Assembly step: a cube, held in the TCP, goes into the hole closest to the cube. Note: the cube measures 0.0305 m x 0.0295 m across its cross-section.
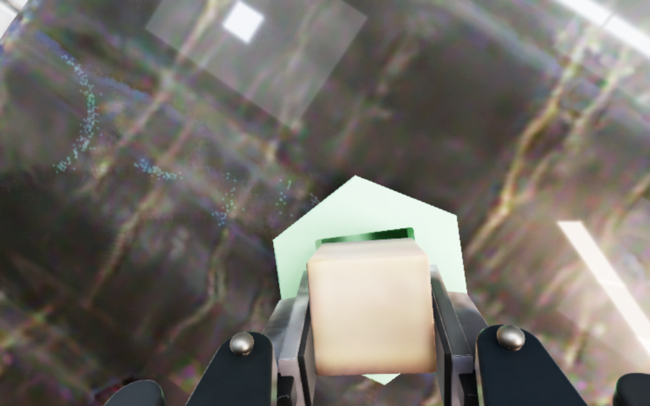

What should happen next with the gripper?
Turn the cube 3.7 degrees anticlockwise, as seen from its rear end. Then guide it straight in.
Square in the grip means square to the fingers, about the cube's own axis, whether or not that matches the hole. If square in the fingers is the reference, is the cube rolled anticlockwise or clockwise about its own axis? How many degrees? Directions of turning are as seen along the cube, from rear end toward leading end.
anticlockwise, 0.5 degrees
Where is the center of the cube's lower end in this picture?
(369, 283)
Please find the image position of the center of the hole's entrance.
(370, 280)
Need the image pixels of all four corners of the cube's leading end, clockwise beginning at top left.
(321, 243), (412, 237), (419, 325), (328, 329)
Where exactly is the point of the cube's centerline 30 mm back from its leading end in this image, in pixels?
(370, 312)
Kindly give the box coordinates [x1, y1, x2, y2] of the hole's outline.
[314, 226, 426, 333]
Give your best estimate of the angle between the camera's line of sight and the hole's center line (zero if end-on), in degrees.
13.0 degrees
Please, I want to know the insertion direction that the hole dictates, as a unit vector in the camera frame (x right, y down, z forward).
[0.09, -0.03, 1.00]
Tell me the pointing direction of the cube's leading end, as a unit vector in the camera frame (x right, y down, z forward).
[0.11, -0.03, 0.99]
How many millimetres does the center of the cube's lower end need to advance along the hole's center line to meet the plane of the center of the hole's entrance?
Unclear when looking along the axis: probably 0 to 13 mm. A side view would help.
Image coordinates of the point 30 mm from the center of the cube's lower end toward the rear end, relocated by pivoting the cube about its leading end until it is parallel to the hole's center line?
(372, 311)
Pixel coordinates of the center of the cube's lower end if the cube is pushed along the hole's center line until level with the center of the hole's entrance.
(369, 281)
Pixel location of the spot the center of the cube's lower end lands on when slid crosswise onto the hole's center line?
(370, 282)
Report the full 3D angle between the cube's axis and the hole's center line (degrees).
1.2 degrees
